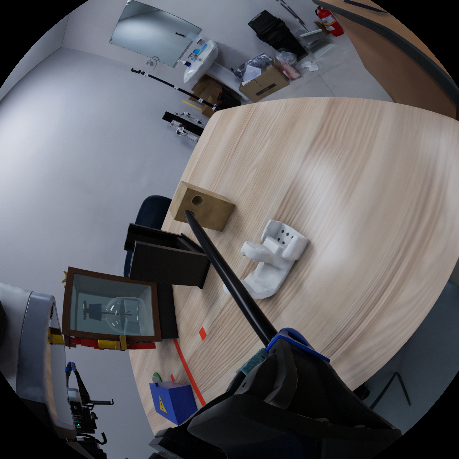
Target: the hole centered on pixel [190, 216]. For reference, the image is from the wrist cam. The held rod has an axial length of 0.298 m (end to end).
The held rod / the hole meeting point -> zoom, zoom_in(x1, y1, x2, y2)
zoom_in(150, 150, 250, 250)
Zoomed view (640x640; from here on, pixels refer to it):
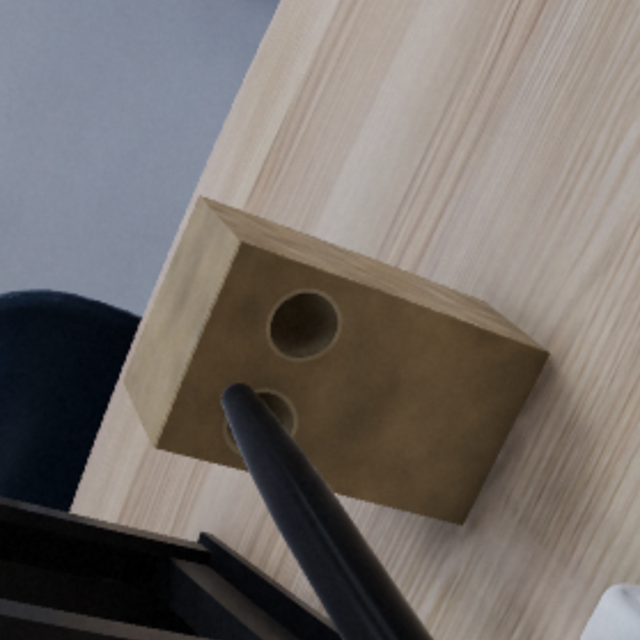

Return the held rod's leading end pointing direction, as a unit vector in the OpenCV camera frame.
[-0.43, -0.48, 0.76]

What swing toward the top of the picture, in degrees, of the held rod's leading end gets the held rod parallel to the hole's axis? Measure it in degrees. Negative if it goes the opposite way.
+1

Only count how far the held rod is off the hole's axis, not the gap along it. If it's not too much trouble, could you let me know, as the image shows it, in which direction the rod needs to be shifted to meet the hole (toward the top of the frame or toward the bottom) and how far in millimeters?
Toward the bottom of the frame, 16.6 mm

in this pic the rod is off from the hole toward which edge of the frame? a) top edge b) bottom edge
a

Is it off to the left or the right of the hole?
left

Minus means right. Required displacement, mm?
-8.2 mm

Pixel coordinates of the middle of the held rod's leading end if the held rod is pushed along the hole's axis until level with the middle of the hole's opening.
(218, 366)

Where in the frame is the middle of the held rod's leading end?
(236, 395)

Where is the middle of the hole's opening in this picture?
(260, 424)

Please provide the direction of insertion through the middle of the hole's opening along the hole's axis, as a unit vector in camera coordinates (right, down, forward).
[-0.45, -0.48, 0.75]

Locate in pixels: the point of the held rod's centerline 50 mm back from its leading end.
(307, 509)
